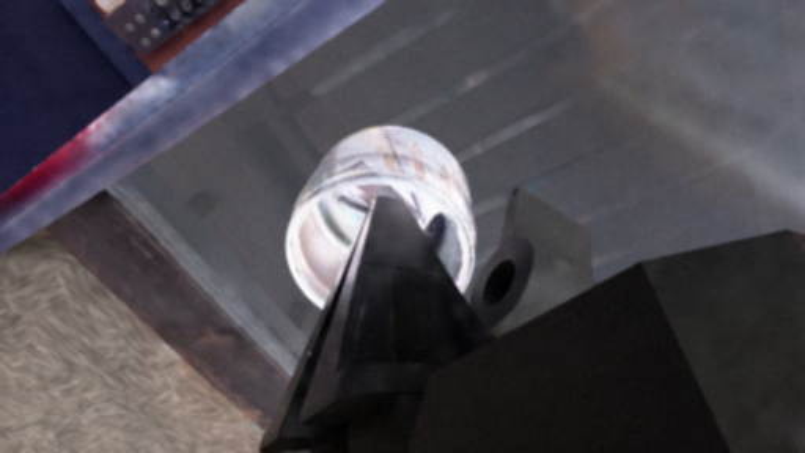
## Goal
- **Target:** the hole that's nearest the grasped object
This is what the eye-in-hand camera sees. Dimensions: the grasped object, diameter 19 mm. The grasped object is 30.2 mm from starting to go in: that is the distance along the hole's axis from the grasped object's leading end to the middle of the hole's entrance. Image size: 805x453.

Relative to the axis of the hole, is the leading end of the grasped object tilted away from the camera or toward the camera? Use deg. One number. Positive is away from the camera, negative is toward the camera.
5
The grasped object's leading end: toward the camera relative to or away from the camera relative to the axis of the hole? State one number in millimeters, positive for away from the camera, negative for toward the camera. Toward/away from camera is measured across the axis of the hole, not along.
-8.7
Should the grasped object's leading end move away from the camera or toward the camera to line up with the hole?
Away
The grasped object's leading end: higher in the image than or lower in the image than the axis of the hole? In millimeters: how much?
Higher, 3.3 mm
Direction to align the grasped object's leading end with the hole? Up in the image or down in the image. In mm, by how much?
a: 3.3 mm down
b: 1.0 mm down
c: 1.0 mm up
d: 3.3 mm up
a
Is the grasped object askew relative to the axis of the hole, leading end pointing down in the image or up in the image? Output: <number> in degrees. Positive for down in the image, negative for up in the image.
-6
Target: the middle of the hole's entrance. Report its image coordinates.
(498, 282)
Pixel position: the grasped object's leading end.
(443, 241)
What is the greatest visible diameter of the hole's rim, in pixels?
51 px
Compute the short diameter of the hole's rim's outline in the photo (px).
24 px
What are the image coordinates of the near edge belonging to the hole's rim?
(509, 288)
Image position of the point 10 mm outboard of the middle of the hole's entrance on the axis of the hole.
(477, 270)
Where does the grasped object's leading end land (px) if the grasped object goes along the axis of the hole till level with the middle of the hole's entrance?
(512, 280)
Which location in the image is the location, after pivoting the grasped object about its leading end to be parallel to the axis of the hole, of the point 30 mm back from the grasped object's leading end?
(368, 200)
